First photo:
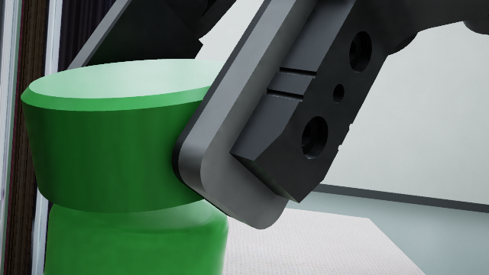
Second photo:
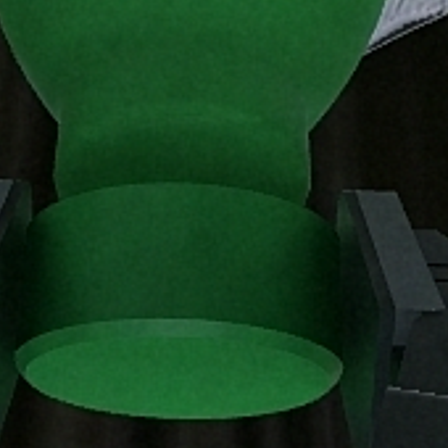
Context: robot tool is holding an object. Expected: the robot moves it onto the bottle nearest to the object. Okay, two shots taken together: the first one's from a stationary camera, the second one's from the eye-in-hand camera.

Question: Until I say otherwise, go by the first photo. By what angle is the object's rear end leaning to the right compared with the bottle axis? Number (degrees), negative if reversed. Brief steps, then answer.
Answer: Leading end at (149, 165)
10 mm back along its center line: (144, 114)
If it were straight, that would be at (155, 113)
The difference has a component of 11.2 px to the left
At about 5.45 px/mm, that's 11.2 / 5.45 = 2.1 mm
Its rear end leans asin(2.1 / 10) = 12° that way, so its leading end points to the right
Answer: -12
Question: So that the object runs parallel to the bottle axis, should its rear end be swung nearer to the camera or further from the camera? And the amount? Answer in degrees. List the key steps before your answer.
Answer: If it were straight, the object would be seen about 77° from end-on
It's seen about 70° from end-on
Its rear end leans 77 - 70 = 7° nearer to the camera, so its leading end points further from the camera
Answer: Further, 7 degrees
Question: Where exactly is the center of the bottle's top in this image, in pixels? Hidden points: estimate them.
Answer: (144, 204)
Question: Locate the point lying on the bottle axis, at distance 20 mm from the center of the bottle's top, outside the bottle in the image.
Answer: (155, 102)
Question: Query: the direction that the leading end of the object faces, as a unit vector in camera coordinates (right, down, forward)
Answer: [0.04, 0.95, 0.31]
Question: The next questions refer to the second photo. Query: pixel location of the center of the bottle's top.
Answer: (182, 197)
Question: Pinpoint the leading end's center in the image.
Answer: (183, 247)
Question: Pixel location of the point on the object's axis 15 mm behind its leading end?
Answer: (179, 361)
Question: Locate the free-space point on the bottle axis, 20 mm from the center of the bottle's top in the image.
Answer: (178, 328)
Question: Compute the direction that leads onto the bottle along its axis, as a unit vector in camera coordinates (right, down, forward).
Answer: [0.00, -0.77, 0.64]
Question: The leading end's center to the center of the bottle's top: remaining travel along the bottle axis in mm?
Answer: 8.0 mm
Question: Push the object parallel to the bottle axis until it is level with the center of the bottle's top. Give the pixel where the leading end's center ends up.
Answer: (184, 197)
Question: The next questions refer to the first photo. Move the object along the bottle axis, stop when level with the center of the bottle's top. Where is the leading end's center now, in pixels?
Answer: (145, 204)
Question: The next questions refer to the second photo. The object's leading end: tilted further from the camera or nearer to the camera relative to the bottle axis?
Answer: Nearer
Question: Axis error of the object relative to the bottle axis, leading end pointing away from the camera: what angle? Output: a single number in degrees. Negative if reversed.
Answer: -14
